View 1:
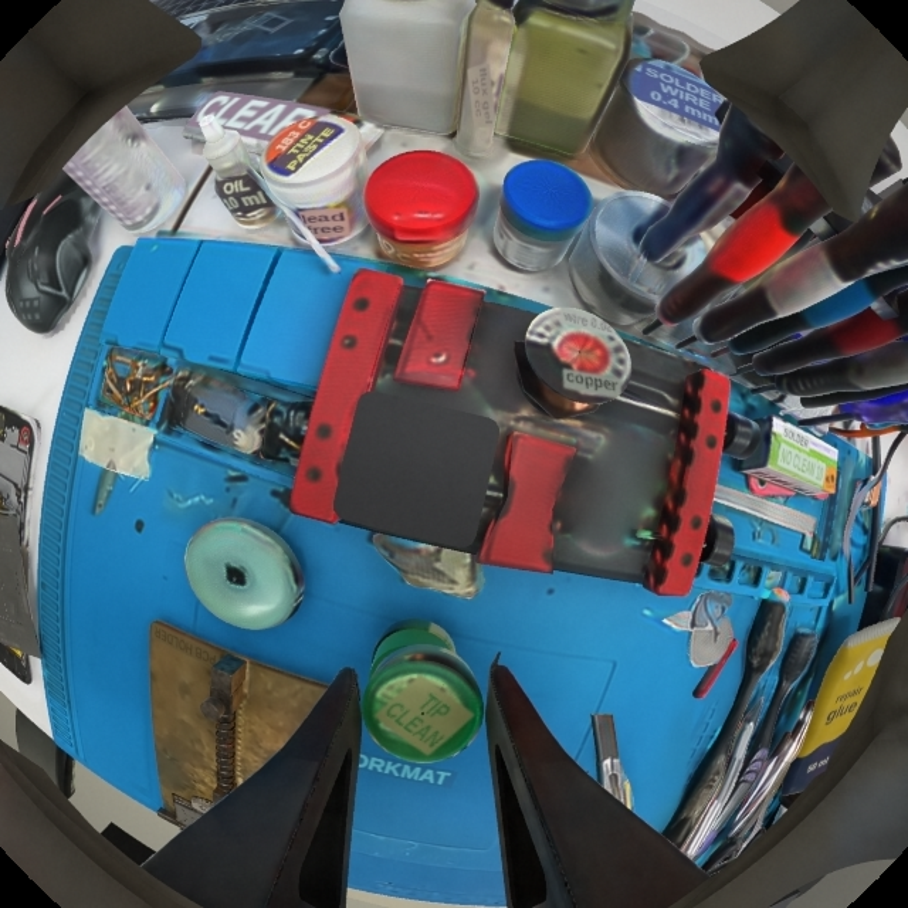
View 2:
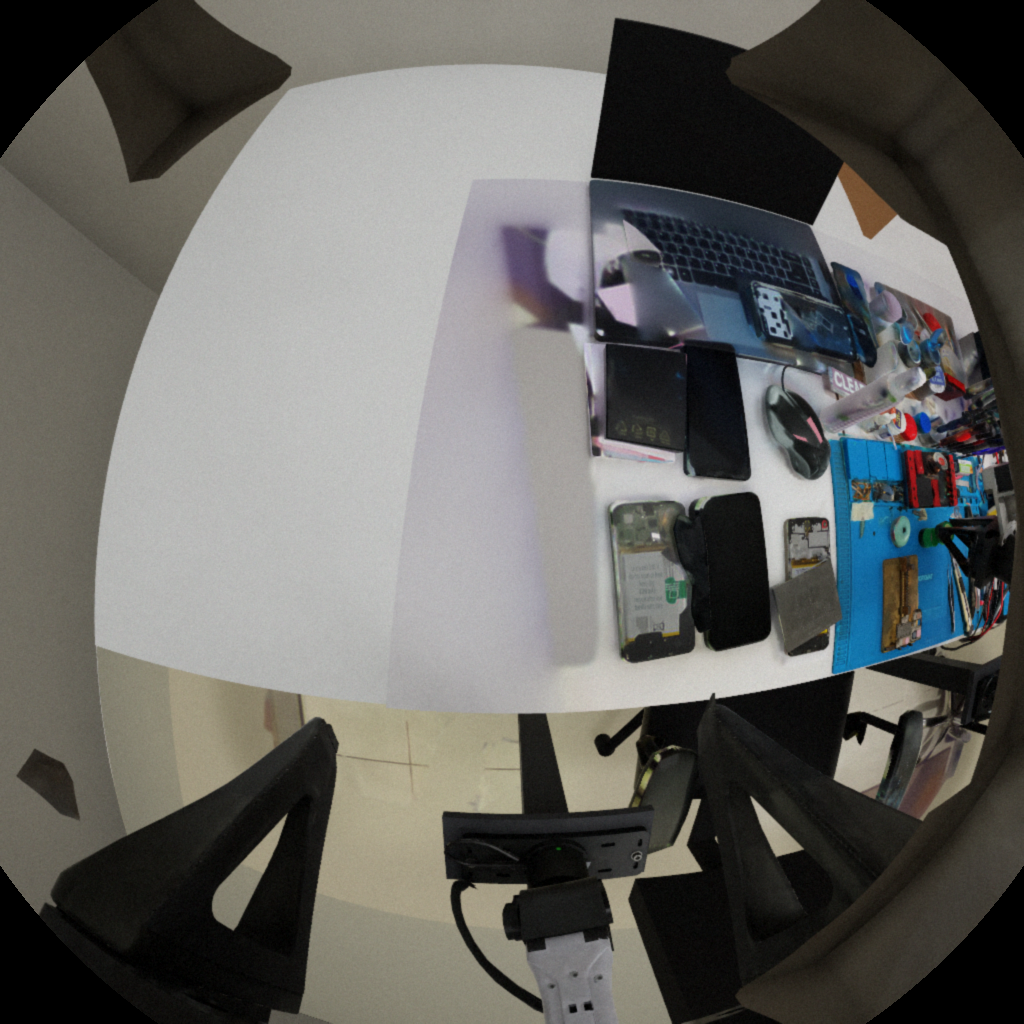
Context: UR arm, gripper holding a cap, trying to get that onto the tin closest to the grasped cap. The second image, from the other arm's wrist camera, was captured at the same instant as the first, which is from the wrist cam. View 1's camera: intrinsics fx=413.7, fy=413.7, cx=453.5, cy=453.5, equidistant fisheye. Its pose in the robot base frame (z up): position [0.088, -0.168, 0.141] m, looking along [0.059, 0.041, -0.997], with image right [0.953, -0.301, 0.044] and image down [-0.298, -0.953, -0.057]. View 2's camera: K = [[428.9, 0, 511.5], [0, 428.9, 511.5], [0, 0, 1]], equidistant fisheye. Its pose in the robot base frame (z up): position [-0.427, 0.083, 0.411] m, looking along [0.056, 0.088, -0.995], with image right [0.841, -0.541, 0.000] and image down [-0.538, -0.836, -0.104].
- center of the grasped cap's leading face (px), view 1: (423, 694)
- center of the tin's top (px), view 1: (412, 683)
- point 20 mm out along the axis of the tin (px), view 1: (408, 718)
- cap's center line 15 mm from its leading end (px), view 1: (422, 710)
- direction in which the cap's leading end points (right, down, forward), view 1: [-0.05, 0.30, 0.95]
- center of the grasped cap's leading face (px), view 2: (940, 534)
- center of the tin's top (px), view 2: (934, 537)
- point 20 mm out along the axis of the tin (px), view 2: (945, 536)
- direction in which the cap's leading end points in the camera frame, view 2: [0.06, 0.33, 0.94]
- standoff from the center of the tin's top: 10 mm
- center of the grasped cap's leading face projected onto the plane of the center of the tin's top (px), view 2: (935, 535)
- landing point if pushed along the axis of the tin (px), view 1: (424, 678)
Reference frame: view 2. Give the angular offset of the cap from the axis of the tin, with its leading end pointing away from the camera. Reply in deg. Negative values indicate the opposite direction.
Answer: 3.1
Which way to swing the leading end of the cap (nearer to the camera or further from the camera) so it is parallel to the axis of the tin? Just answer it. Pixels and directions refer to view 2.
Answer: nearer
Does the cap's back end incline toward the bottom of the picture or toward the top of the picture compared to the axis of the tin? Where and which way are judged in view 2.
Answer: up
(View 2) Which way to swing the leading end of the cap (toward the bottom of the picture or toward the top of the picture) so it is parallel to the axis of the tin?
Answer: up
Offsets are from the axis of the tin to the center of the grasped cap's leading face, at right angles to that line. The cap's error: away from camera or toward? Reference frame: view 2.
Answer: Away from the camera.
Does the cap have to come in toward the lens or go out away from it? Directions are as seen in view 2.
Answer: in
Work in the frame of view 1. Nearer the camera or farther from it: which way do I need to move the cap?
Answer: Farther from it.
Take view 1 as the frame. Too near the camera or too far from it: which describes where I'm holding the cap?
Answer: Too near the camera.
